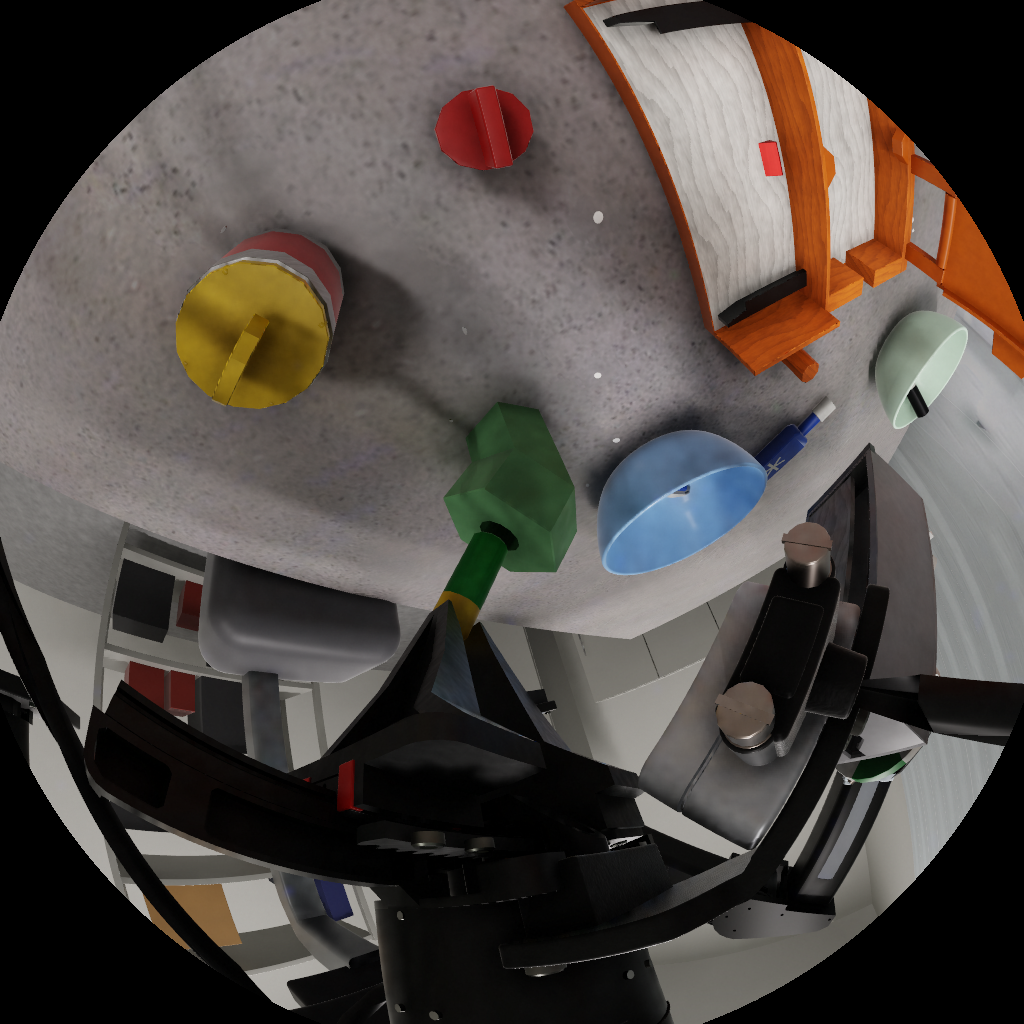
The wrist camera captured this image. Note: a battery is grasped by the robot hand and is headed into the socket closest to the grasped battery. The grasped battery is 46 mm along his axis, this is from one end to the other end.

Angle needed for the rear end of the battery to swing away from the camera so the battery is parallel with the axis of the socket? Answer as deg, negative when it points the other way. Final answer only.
+4
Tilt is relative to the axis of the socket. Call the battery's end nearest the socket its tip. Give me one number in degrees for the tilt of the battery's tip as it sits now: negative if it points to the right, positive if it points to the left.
+5°
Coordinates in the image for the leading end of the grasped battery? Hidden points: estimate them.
(491,542)
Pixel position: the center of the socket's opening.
(499,536)
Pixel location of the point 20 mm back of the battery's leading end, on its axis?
(471,580)
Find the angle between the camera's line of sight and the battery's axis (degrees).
60
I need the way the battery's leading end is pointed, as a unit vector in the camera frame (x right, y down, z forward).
[0.36, -0.73, 0.58]
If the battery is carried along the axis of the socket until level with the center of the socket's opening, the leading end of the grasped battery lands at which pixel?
(496,534)
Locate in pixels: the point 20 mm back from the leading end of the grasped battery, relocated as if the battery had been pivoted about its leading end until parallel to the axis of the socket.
(467,579)
